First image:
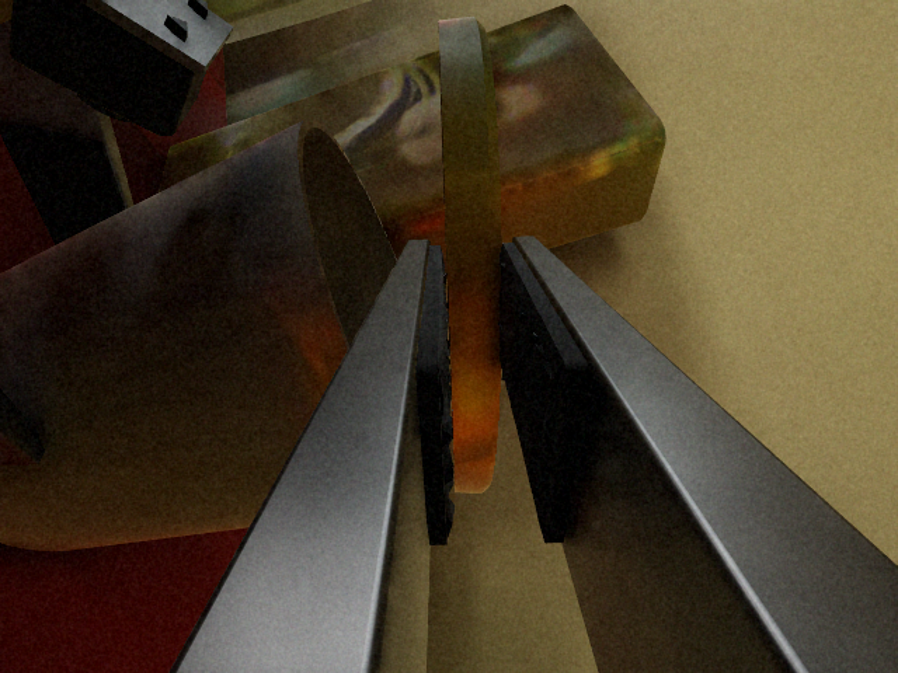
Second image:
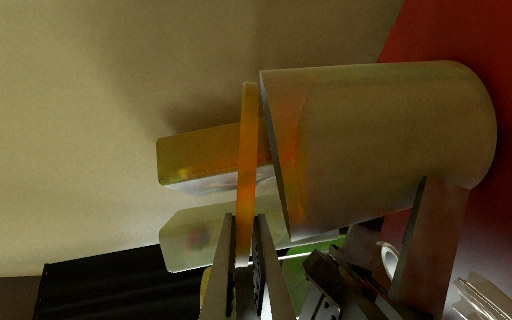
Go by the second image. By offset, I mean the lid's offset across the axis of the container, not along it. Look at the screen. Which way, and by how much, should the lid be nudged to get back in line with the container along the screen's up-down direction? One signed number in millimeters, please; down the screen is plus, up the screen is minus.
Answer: -9.2 mm
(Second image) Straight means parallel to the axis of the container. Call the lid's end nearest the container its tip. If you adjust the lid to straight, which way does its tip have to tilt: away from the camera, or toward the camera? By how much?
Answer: Toward the camera, 7 degrees
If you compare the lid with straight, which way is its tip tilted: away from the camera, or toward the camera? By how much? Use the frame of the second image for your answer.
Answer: Away from the camera, 7 degrees
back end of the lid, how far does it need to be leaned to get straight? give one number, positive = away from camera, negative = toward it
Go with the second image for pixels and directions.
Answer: +7°
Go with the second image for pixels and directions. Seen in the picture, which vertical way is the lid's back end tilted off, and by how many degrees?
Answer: Up, 14°
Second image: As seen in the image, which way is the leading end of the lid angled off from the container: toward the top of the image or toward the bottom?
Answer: bottom
